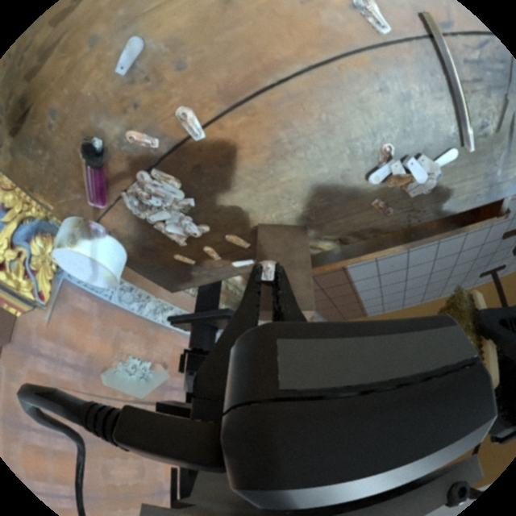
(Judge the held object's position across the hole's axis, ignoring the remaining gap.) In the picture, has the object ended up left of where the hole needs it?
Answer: Yes
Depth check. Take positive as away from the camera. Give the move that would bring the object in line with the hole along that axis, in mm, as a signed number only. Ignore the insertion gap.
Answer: +9.3
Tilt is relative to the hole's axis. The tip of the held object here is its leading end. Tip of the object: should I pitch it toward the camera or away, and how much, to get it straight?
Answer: Toward, 5.1°
